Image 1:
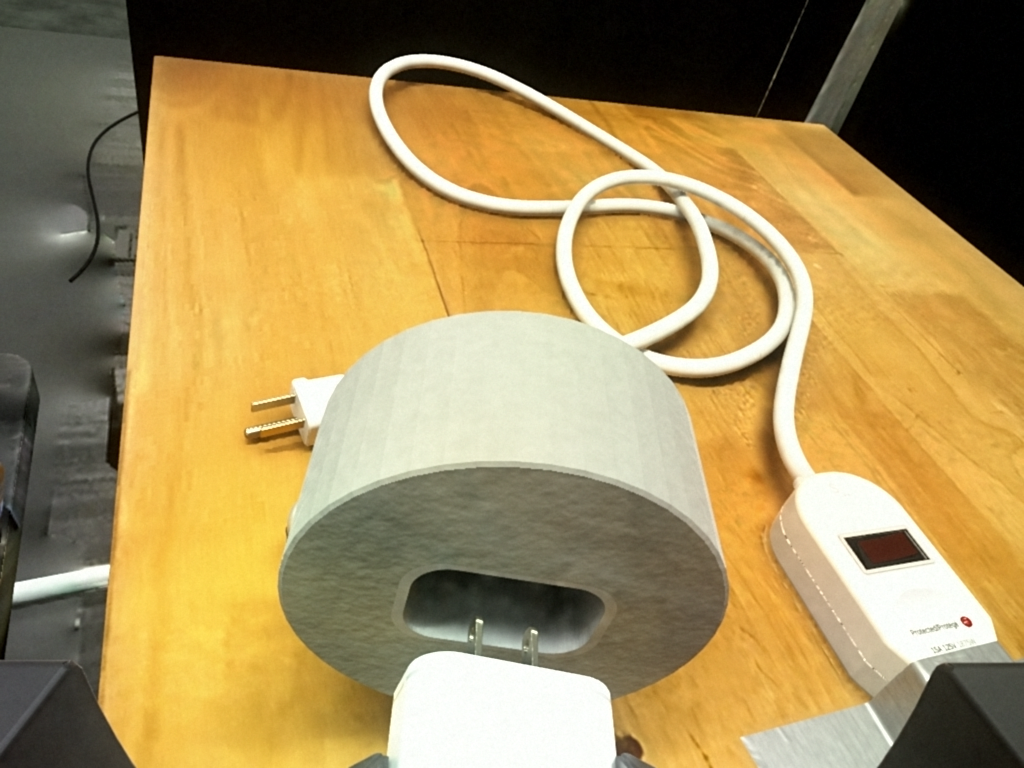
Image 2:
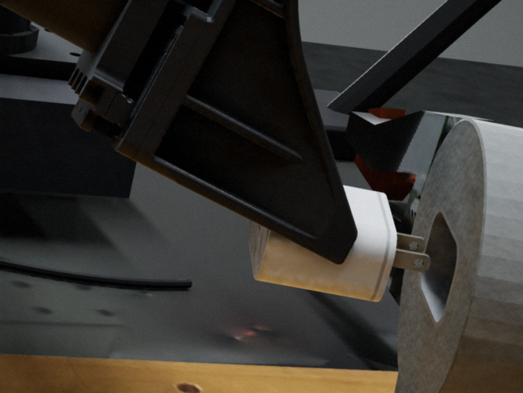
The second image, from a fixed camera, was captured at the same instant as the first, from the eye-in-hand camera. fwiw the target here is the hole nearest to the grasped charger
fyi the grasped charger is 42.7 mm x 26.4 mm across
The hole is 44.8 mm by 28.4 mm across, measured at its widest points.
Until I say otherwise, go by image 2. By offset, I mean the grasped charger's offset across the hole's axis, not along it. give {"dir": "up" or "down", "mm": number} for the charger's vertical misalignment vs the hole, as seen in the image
{"dir": "up", "mm": 2.9}
